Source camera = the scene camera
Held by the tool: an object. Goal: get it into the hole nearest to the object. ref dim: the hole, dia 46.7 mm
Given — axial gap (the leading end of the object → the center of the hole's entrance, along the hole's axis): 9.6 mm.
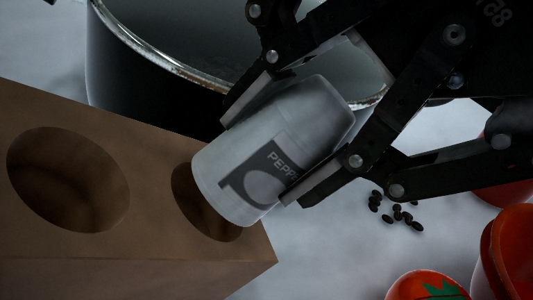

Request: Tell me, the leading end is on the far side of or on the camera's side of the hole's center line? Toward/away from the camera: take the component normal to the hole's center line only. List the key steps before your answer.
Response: Leading end at [224, 188], hole at [209, 200]
Gap along the axis ≈ 9.6 mm
Pushed straight in, it lands at [211, 199]
Its miss has a component of 2.8 px away from the camera
Scale that way ≈ 1.09 px/mm
Offset = 2.8 / 1.09 = 2.6 mm
Answer: far side

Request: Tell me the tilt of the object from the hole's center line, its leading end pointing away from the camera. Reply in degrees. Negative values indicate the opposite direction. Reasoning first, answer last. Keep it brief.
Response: If it were straight, the object would be seen about 60° from end-on
It's seen about 65° from end-on
Its tail end leans 65 - 60 = 5° away from the camera, so its leading end points towards the camera
Answer: -5

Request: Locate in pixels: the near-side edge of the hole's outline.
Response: [186, 218]

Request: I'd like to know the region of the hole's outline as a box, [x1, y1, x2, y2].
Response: [170, 162, 243, 242]

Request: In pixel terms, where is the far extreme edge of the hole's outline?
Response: [227, 185]

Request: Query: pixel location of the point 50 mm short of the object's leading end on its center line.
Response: [302, 125]

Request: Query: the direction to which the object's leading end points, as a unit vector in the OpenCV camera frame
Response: [-0.73, 0.61, 0.31]
